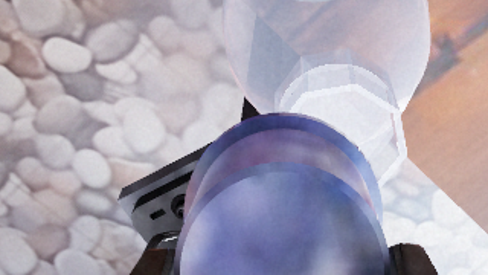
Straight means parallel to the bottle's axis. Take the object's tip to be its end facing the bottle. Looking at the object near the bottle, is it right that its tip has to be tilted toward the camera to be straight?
Yes

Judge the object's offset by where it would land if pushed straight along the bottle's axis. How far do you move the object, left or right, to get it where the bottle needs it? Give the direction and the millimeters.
11.3 mm right

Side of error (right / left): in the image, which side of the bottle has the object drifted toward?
Left

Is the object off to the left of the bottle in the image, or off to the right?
It's off to the left.

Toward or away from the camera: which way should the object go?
Away from the camera

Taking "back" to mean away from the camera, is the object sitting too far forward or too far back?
too far forward

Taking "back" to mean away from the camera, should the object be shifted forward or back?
back
